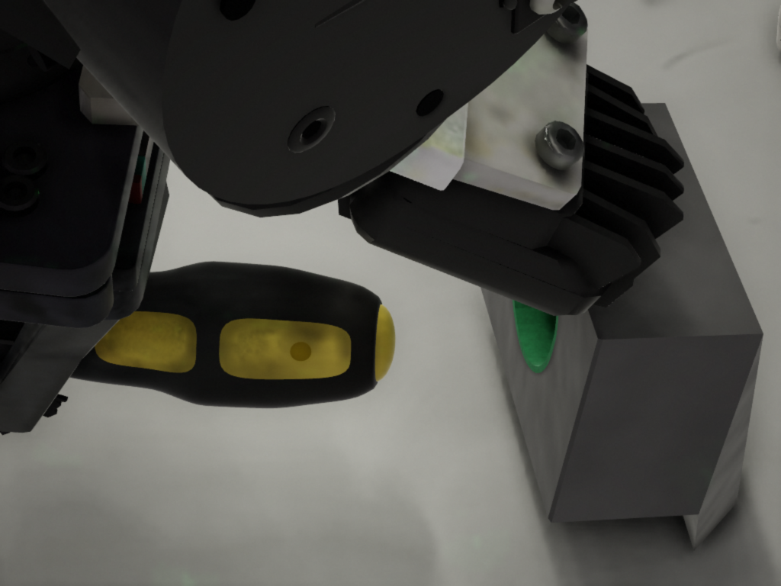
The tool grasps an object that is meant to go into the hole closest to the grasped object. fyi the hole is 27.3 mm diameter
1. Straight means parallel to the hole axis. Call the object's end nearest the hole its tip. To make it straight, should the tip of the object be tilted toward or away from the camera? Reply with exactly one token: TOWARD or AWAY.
AWAY

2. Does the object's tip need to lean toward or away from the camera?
It needs to lean away from the camera.

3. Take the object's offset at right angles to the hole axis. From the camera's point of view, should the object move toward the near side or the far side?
Toward the far side.

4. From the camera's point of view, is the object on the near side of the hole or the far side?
The near side.

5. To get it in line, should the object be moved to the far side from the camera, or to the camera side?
To the far side from the camera, 1.4 mm.

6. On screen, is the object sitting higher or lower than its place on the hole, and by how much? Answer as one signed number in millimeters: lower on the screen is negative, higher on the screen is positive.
-8.6 mm

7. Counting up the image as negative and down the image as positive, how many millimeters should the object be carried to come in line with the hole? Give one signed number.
-8.6 mm

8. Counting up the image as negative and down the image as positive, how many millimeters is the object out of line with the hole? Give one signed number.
+8.6 mm

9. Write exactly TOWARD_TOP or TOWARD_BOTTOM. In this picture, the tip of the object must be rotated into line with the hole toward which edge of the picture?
TOWARD_TOP

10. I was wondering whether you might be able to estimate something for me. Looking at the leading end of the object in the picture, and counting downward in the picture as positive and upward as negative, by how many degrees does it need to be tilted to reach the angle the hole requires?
-5.0°

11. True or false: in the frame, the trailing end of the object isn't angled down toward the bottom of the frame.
True
